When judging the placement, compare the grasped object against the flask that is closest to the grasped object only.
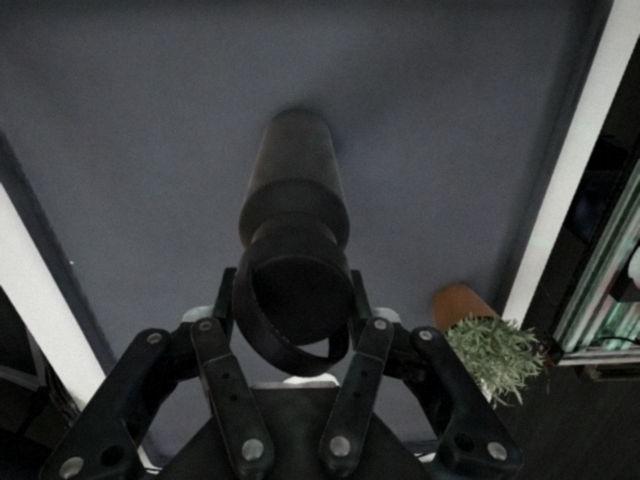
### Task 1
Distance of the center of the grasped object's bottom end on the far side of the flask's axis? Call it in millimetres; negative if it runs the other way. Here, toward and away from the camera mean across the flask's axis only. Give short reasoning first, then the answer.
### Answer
Leading end at (294, 275), flask at (293, 266)
Gap along the axis ≈ 13.3 mm
Pushed straight on, it lands at (294, 261)
Its miss has a component of 4.9 px toward the camera
Scale that way ≈ 1.41 px/mm
Offset = 4.9 / 1.41 = 3.5 mm
So: -3.5
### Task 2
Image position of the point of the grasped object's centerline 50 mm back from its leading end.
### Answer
(294, 350)
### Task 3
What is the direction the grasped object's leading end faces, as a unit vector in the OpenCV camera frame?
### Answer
[-0.06, -0.54, 0.84]
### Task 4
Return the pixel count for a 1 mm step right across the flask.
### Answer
1.7
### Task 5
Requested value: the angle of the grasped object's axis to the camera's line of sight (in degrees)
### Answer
39°
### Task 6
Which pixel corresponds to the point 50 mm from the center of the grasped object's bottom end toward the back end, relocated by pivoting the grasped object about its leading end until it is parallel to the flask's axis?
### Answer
(292, 350)
